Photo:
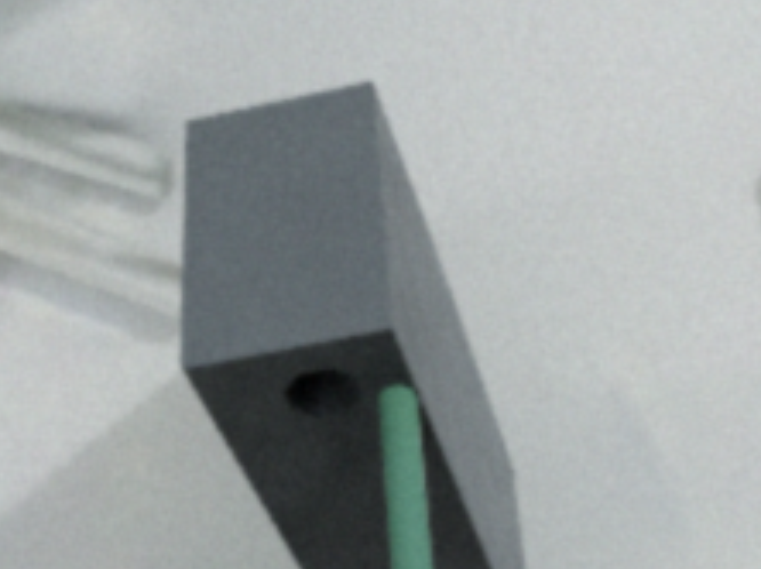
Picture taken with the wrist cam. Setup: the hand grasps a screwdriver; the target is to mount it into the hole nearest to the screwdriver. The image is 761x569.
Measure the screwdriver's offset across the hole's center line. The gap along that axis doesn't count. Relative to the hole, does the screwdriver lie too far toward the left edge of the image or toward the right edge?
It lies too far toward the right edge.
